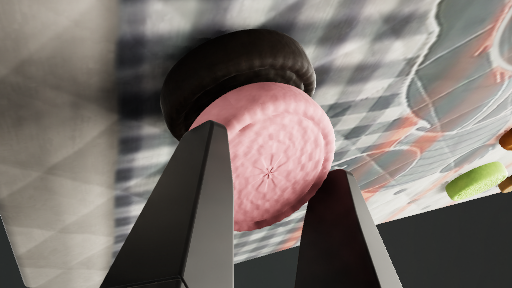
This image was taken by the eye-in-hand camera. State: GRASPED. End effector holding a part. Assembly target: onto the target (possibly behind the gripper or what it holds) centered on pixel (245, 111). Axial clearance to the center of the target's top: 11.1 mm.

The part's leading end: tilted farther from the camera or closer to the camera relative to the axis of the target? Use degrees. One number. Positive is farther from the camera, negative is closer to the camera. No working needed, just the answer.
23
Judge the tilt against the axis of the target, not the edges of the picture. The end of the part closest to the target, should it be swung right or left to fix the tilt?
It should be swung right.
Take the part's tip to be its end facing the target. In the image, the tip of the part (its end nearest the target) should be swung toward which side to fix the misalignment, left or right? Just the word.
right
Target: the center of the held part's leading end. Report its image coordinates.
[251, 150]
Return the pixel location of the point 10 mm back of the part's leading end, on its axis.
[268, 172]
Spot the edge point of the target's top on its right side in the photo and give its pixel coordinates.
[317, 84]
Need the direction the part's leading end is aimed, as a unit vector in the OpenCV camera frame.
[-0.42, -0.53, 0.73]
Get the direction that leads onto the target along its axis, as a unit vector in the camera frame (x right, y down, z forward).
[-0.32, -0.84, 0.43]
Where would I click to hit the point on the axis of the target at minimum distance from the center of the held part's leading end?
[259, 147]
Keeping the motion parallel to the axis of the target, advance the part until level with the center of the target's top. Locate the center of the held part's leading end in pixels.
[238, 114]
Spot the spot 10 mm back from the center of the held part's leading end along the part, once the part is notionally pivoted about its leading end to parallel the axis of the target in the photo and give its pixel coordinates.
[264, 184]
